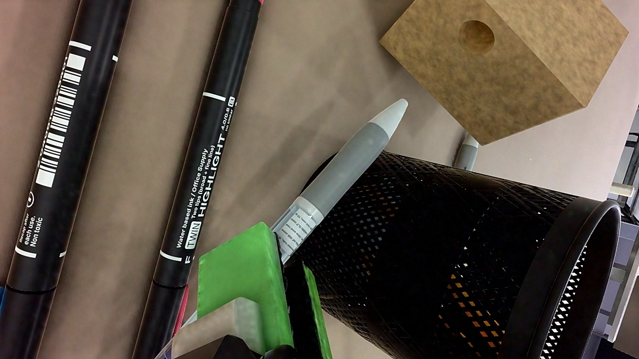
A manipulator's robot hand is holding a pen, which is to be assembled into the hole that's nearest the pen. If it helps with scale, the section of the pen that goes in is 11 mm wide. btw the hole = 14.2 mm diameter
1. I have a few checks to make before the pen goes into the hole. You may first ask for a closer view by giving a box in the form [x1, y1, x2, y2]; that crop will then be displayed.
[320, 0, 550, 230]
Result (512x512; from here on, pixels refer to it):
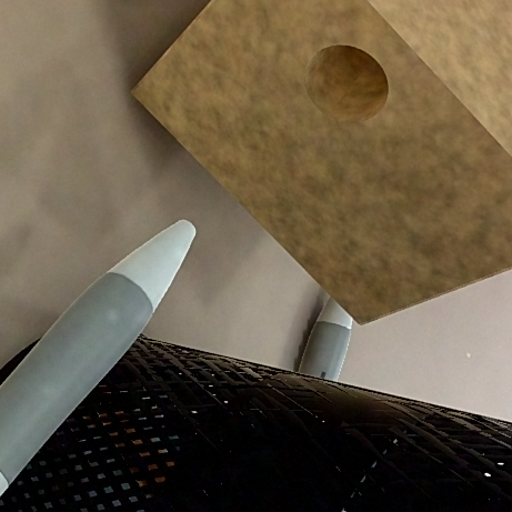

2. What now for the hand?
Swing the pen's tail end 6° towards the camera, pivoting on its leading end. Move the pen 0.0050 m right and 0.0081 m towards the camera. Then guide it straight in.
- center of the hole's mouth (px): (345, 84)
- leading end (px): (187, 227)
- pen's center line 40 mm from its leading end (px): (26, 409)
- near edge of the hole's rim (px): (370, 55)
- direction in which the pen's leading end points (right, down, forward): [0.65, -0.72, 0.25]
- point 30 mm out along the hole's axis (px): (252, 199)
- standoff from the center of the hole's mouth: 0.0351 m
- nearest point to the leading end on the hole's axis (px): (235, 221)
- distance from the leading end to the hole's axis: 0.0095 m
